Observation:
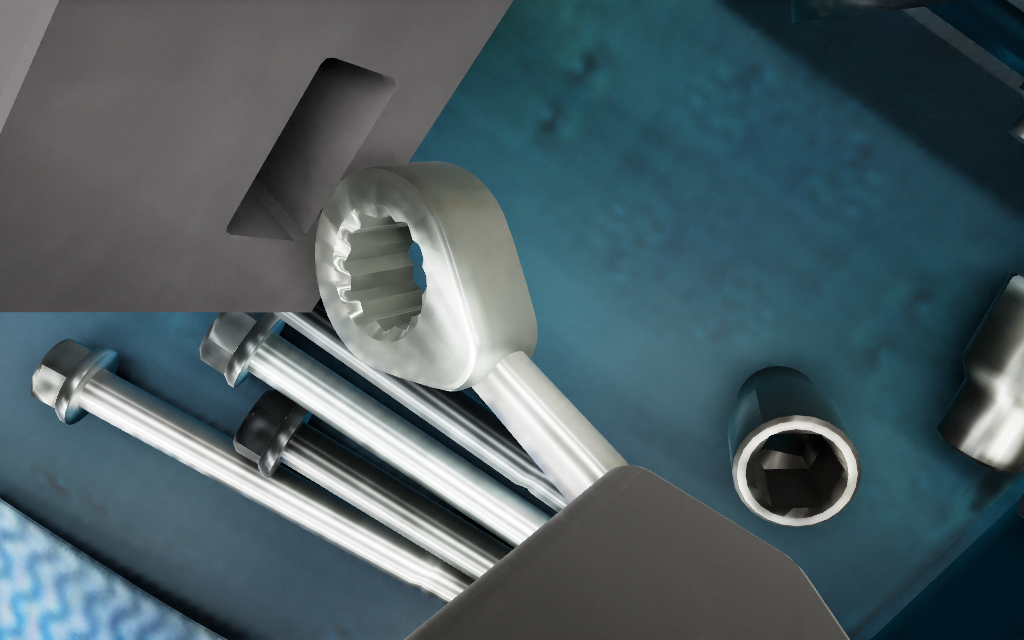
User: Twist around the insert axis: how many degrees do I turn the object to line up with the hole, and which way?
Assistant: 14°, clockwise
